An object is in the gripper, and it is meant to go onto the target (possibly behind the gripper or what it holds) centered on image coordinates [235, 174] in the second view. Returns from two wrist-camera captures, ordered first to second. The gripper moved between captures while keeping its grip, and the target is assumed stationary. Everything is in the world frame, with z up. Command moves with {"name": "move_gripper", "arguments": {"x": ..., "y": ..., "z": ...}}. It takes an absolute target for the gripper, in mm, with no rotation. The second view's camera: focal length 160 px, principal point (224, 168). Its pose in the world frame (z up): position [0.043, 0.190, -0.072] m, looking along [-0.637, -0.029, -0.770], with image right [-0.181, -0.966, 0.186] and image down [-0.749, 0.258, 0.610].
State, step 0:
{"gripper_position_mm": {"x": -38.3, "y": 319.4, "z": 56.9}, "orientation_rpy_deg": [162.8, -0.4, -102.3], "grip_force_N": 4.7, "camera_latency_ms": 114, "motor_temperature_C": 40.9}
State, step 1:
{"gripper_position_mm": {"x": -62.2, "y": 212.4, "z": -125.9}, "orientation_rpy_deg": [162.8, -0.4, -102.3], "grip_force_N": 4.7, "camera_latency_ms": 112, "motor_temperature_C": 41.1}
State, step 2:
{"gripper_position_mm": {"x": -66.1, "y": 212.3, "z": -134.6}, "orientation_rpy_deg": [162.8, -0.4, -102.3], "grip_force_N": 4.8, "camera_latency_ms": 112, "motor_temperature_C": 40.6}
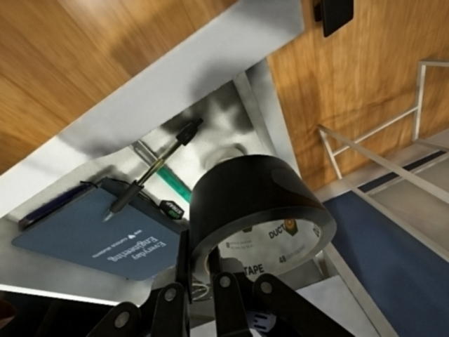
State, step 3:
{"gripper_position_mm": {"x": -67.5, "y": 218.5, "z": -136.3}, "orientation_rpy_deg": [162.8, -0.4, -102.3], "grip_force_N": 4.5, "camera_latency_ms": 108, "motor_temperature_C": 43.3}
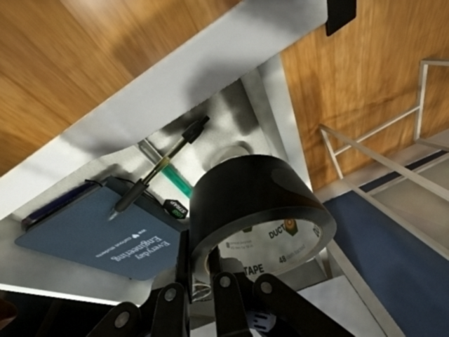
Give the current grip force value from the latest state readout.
4.5 N

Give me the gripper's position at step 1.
{"x": -62.2, "y": 212.4, "z": -125.9}

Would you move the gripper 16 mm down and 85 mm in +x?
{"name": "move_gripper", "arguments": {"x": 17.5, "y": 218.5, "z": -152.3}}
